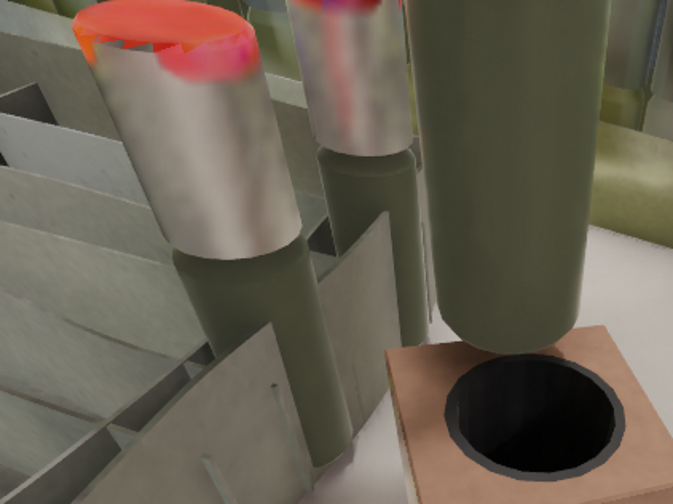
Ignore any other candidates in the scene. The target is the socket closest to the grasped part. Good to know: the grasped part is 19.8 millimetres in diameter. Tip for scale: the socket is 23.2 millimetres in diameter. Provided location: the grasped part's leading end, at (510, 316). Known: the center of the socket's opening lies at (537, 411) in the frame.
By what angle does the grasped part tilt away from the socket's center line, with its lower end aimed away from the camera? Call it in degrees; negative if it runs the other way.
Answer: -0.9

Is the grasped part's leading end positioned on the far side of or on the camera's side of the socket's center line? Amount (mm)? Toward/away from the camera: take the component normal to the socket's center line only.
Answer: far side, 9.7 mm

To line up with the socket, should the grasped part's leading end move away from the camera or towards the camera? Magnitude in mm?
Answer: towards, 9.7 mm

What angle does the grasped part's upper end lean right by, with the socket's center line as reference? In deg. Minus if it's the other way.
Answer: -2.1
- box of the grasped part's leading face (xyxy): [442, 280, 575, 358]
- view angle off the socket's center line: 45.5°
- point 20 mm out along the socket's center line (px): (548, 294)
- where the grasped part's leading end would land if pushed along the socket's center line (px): (508, 365)
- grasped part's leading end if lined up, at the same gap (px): (541, 362)
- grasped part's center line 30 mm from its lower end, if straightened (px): (519, 81)
